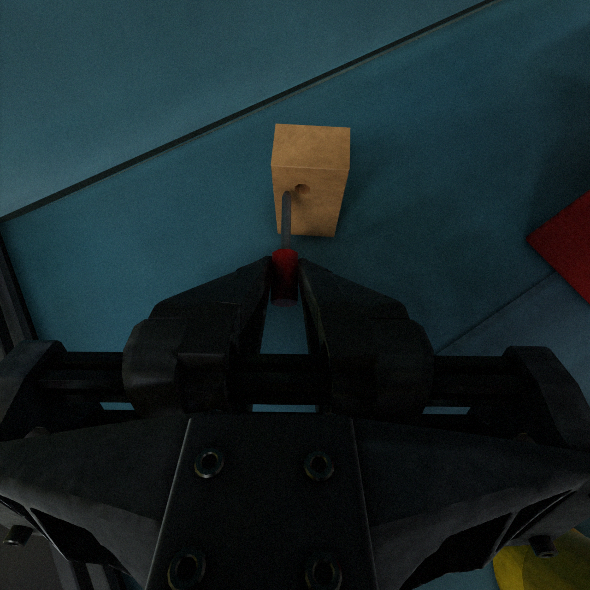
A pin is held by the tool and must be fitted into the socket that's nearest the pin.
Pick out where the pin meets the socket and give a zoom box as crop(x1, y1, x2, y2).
crop(240, 170, 340, 270)
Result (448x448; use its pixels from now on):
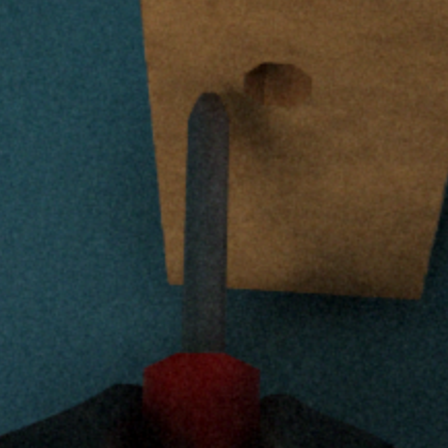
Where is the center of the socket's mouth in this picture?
[277, 85]
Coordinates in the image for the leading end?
[209, 96]
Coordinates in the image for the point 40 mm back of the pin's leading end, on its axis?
[202, 393]
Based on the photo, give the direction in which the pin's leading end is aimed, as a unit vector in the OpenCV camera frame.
[0.01, -0.94, 0.33]
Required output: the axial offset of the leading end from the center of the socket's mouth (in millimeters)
4 mm
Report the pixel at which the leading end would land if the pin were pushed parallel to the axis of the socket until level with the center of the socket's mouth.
[212, 68]
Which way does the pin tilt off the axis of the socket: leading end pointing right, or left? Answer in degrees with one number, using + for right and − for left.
-3.3
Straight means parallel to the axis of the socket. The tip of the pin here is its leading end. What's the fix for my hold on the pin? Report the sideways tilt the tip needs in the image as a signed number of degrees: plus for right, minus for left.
3.3°
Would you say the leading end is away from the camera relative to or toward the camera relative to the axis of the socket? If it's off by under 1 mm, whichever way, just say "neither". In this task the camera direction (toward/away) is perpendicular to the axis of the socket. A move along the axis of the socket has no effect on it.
toward
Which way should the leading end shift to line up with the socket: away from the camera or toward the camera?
away
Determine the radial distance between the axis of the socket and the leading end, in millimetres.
9 mm
